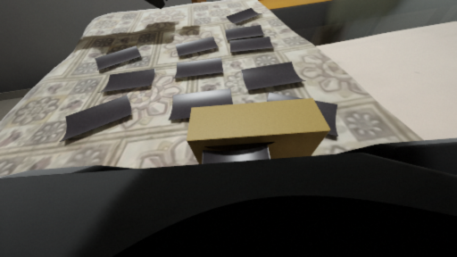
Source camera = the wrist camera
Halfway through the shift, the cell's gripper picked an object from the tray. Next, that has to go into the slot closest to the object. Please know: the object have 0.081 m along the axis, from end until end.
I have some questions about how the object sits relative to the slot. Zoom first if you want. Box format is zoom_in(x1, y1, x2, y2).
zoom_in(160, 70, 320, 230)
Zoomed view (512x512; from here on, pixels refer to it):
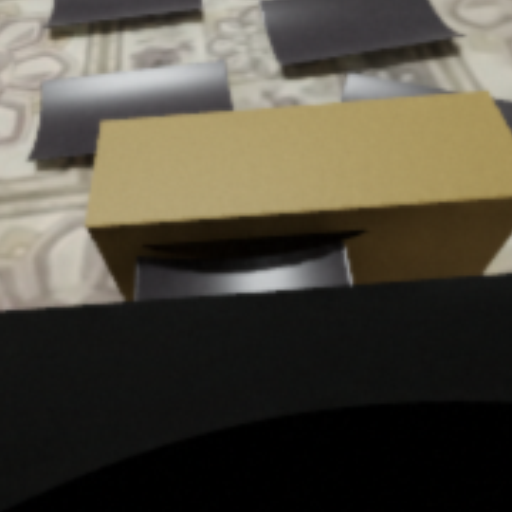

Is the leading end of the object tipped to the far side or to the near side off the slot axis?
Near side

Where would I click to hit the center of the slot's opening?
(255, 248)

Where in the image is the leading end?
(240, 253)

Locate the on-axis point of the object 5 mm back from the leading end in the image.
(241, 273)

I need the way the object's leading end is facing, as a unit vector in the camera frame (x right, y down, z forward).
[-0.05, -0.86, 0.50]

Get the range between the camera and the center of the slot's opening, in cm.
11.7 cm

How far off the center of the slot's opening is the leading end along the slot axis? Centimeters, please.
0.1 cm

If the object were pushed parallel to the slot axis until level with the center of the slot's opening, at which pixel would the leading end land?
(239, 249)

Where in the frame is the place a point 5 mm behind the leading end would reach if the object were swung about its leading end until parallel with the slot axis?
(241, 272)

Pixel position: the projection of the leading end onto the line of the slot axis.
(255, 252)
